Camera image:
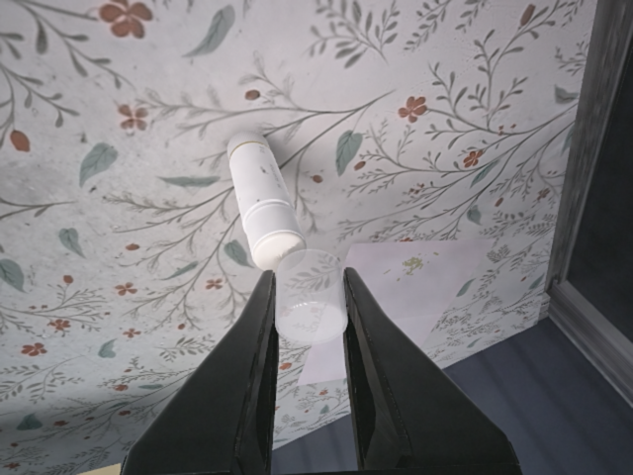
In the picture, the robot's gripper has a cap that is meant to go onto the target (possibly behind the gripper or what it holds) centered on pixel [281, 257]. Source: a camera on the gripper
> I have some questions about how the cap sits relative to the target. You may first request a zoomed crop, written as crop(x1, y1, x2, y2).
crop(250, 200, 410, 360)
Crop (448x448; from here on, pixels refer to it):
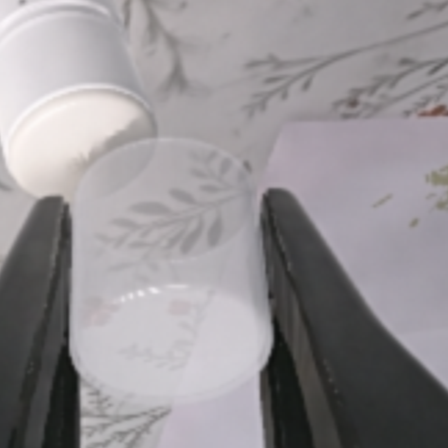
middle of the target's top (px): (88, 162)
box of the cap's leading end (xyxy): [73, 136, 256, 262]
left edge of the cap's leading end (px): (77, 218)
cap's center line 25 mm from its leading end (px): (171, 351)
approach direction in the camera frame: [-0.29, -0.66, 0.69]
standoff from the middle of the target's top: 11 mm
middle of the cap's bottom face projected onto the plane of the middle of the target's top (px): (145, 149)
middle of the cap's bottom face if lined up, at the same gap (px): (105, 217)

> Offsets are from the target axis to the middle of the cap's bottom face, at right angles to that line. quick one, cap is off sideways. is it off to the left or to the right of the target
to the right

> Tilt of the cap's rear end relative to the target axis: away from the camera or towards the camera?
towards

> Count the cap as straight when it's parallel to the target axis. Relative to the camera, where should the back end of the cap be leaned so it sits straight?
Away from the camera

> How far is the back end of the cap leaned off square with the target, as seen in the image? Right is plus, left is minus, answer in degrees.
-13.3°

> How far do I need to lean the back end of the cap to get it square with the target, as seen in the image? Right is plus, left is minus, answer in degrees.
13.3°
